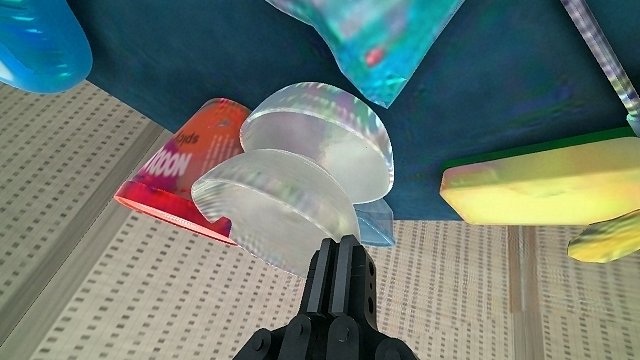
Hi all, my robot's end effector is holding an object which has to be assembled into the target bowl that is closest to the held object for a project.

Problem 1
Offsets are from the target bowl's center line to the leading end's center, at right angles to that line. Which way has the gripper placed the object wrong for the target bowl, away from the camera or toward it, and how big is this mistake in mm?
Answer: Away from the camera, 10.7 mm.
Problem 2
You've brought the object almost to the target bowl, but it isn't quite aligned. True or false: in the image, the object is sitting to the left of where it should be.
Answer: True
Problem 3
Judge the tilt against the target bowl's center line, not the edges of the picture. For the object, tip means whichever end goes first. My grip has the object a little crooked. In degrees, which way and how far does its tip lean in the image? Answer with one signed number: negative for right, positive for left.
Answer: -9°
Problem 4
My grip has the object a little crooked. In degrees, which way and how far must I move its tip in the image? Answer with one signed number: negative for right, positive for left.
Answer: 9°
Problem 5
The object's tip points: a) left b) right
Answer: b
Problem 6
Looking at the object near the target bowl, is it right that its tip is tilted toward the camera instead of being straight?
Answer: No
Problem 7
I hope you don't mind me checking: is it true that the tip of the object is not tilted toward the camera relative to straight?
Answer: Yes
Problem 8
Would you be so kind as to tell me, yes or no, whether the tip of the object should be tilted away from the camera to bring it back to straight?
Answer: No
